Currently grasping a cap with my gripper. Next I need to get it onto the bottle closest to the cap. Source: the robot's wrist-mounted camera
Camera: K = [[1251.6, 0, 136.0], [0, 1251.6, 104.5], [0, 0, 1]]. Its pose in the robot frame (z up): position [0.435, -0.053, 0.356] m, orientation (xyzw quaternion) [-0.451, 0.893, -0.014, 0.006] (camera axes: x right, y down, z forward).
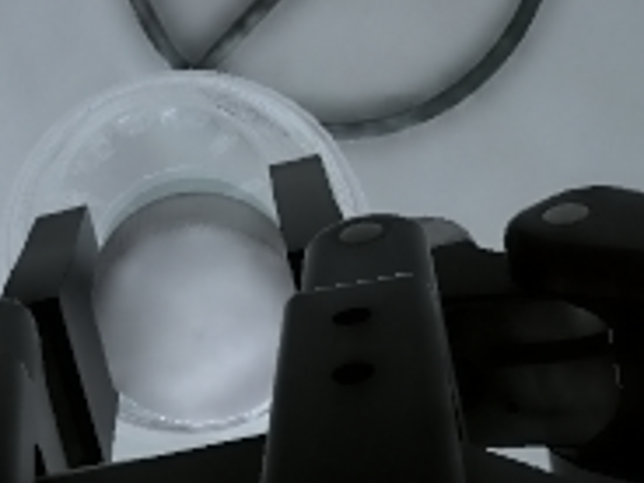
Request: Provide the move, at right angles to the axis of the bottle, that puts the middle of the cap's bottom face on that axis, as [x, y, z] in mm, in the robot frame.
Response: [0.1, -0.4, 0.0]
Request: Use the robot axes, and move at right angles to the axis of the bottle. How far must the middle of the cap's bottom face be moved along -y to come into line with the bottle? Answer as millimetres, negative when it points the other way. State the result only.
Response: 0.4
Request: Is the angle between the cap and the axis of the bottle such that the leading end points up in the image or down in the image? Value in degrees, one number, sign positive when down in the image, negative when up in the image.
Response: -17
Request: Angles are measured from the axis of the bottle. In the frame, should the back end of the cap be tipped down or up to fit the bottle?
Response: up
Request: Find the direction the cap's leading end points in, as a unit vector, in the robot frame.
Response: [0.22, -0.20, -0.95]
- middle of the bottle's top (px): x=195, y=279
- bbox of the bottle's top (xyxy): [93, 177, 297, 382]
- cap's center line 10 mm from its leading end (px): x=199, y=325
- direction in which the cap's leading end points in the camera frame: [0.03, -0.27, 0.96]
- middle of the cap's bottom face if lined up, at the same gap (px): x=199, y=288
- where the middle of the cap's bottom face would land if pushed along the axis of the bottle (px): x=193, y=282
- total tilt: 18°
